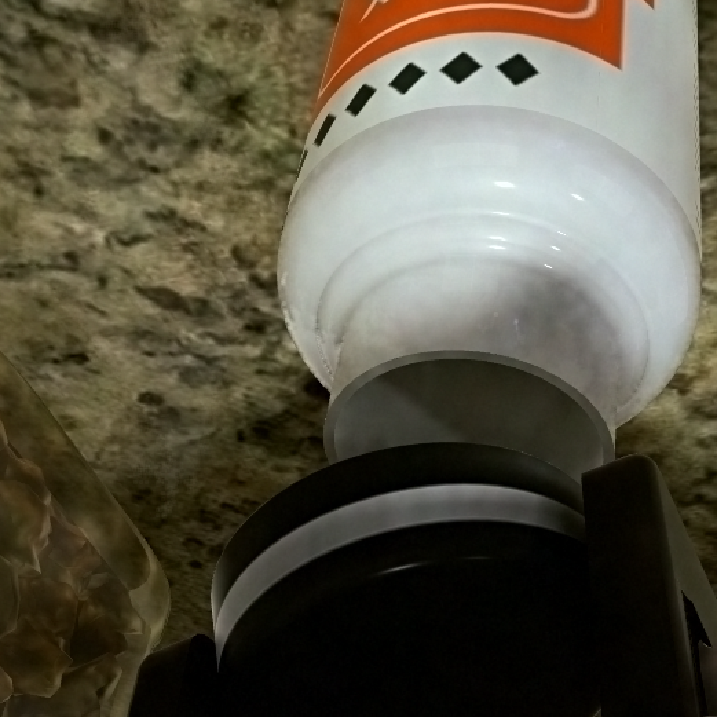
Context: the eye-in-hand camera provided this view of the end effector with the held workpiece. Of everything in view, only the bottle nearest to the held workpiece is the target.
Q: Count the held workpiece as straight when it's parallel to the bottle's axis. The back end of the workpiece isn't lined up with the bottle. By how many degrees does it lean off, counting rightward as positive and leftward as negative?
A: +16.2°
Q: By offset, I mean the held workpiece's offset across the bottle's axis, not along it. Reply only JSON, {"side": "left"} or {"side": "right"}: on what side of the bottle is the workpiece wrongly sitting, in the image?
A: {"side": "left"}
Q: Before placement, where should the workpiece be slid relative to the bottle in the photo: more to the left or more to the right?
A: It should be slid more to the right.
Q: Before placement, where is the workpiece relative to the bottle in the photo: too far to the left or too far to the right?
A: It's too far to the left.
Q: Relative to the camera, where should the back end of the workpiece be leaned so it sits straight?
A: Away from the camera
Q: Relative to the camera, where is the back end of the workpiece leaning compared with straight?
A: Toward the camera
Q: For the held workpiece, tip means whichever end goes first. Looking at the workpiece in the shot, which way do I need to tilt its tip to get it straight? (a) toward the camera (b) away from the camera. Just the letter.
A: a
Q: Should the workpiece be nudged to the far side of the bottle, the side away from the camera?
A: No
